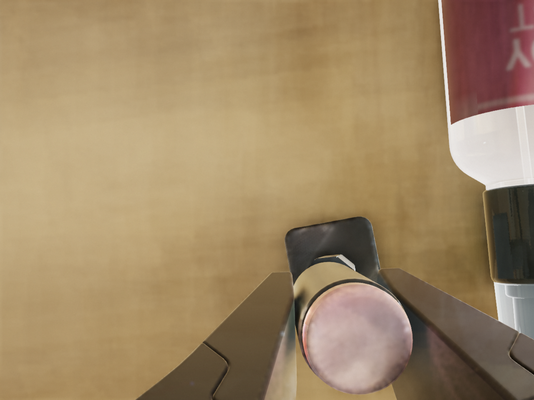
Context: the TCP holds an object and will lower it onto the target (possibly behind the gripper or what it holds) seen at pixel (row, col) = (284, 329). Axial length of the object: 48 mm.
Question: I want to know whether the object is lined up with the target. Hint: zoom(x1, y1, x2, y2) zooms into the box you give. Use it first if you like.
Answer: zoom(240, 230, 390, 380)
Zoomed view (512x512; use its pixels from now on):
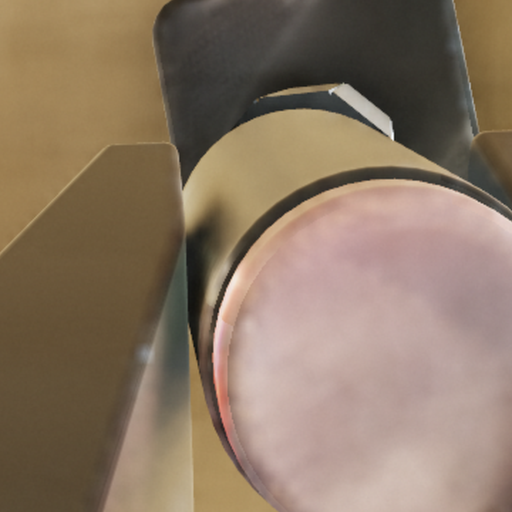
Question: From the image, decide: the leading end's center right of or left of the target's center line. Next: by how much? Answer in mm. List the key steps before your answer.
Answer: Leading end at [304, 240], target at [303, 184]
Gap along the axis ≈ 2.4 mm
Pushed straight on, it lands at [306, 237]
Its miss has a component of 1.6 px right
Scale that way ≈ 15.1 px/mm
Offset = 1.6 / 15.1 = 0.1 mm
=> Right, 0.1 mm
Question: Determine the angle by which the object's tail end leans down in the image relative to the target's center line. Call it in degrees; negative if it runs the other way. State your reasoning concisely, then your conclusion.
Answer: Leading end at [304, 240]
30 mm back along its center line: [357, 312]
If it were straight, that would be at [276, 298]
The difference has a component of 12.9 px down in the image
At about 20.48 px/mm, that's 12.9 / 20.48 = 0.6 mm
Its tail end leans asin(0.6 / 30) = 1° that way, so its leading end points up in the image
=> 1
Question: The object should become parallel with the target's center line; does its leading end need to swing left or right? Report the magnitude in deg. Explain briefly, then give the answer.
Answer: Leading end at [304, 240]
30 mm back along its center line: [357, 312]
If it were straight, that would be at [276, 298]
The difference has a component of 80.5 px right
At about 20.31 px/mm, that's 80.5 / 20.31 = 4.0 mm
Its tail end leans asin(4.0 / 30) = 8° that way, so its leading end points left
=> Right, 8°
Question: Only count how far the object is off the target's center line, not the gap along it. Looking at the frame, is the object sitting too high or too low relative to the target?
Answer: Too low
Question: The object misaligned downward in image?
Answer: Yes
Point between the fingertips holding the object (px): [298, 225]
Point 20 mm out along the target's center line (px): [287, 208]
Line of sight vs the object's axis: 8°
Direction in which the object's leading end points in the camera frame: [0.02, 0.06, 1.00]
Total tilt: 8°
